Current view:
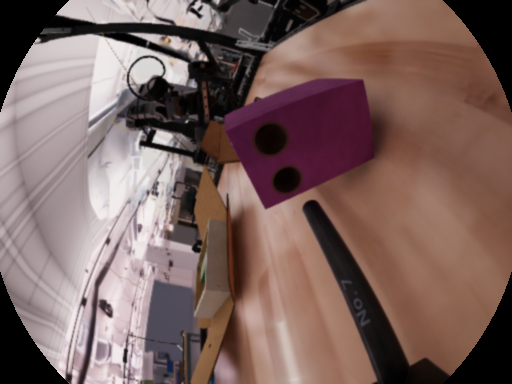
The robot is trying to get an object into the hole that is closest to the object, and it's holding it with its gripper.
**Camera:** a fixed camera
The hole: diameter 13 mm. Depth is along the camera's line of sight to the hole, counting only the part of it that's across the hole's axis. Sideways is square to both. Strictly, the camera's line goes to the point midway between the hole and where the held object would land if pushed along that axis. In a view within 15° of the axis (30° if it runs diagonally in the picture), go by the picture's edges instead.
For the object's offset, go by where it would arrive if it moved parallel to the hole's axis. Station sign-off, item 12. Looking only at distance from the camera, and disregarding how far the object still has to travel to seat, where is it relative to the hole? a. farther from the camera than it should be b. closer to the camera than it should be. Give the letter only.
a

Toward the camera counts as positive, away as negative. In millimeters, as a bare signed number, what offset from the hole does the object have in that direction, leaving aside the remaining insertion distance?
-3.6

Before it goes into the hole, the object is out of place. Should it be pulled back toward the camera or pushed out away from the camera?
Pulled back

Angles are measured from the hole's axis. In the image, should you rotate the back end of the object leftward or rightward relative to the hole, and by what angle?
Rightward, 2°

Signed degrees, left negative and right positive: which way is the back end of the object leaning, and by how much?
-2°

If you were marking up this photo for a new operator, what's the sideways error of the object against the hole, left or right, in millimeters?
Right, 2.0 mm

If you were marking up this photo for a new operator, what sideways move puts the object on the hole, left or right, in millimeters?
Left, 2.0 mm

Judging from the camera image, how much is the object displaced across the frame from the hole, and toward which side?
2.0 mm toward the right
